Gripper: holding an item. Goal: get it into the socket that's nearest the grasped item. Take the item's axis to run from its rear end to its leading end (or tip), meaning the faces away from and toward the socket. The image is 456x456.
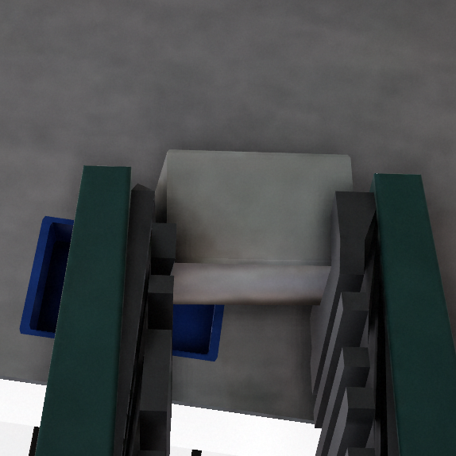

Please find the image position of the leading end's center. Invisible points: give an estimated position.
(247, 251)

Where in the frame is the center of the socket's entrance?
(128, 287)

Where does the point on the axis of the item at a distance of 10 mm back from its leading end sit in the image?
(256, 206)

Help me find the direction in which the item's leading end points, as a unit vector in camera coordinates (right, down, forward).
[-0.07, 0.50, 0.86]

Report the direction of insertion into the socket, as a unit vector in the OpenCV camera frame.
[-0.06, 0.44, 0.89]

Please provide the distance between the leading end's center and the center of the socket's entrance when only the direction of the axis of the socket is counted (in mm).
21.1 mm

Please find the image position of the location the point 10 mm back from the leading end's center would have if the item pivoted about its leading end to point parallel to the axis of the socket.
(255, 213)

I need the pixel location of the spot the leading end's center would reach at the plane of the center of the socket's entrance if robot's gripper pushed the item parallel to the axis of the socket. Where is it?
(232, 313)

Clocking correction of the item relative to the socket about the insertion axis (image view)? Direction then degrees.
CW 8 deg

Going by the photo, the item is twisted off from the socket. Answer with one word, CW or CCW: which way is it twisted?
CCW

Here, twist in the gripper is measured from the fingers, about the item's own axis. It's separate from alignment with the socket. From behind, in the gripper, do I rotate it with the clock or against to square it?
with

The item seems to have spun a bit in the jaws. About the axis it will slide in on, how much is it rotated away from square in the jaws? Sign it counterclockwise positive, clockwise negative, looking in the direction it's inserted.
2°

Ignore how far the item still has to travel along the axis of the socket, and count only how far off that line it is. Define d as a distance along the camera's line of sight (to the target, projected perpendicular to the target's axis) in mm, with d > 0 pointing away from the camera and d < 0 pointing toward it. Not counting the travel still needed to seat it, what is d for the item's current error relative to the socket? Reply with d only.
-2.0

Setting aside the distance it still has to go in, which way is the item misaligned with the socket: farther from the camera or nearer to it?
Nearer

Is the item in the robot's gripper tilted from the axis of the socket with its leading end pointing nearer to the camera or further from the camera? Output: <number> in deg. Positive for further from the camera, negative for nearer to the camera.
-4

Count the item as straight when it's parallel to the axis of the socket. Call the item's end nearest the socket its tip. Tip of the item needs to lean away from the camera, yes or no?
Yes
